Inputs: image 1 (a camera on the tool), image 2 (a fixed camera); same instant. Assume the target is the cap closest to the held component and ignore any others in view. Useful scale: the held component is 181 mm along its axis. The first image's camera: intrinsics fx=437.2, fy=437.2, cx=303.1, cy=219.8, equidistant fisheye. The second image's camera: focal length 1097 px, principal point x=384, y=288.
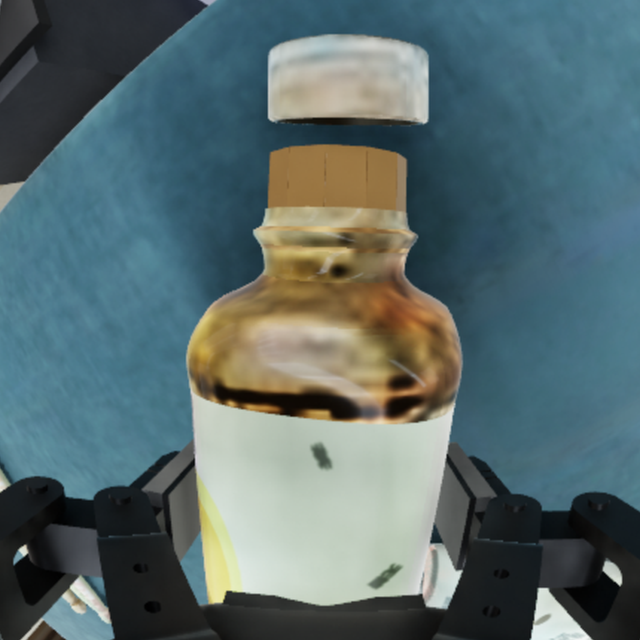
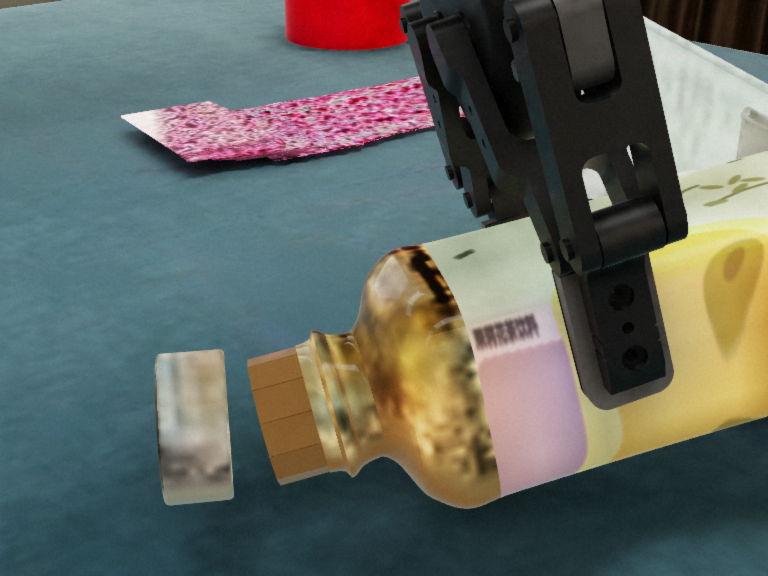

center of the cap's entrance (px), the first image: x=347, y=121
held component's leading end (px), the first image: x=337, y=157
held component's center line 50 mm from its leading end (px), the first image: x=331, y=353
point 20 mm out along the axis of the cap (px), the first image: x=346, y=199
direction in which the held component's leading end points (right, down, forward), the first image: [0.03, -1.00, 0.03]
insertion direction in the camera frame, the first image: [0.01, -0.98, -0.17]
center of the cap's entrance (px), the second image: x=228, y=423
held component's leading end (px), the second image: x=263, y=422
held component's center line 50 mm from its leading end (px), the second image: x=440, y=372
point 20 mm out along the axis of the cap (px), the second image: x=302, y=417
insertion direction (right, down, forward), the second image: [-0.99, 0.07, -0.15]
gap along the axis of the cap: 9.2 mm
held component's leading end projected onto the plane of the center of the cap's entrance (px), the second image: x=229, y=425
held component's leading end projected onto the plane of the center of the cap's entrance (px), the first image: x=337, y=121
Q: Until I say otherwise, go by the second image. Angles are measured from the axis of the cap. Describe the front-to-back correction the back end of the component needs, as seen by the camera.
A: Leaning away from the camera
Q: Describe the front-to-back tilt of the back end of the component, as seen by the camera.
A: Leaning toward the camera
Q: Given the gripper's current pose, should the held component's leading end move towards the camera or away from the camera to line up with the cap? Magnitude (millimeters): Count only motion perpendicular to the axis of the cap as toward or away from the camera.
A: away, 2.6 mm
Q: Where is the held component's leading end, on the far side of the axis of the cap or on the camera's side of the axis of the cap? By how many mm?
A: camera's side, 2.6 mm
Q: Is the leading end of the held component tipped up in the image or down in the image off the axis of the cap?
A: down
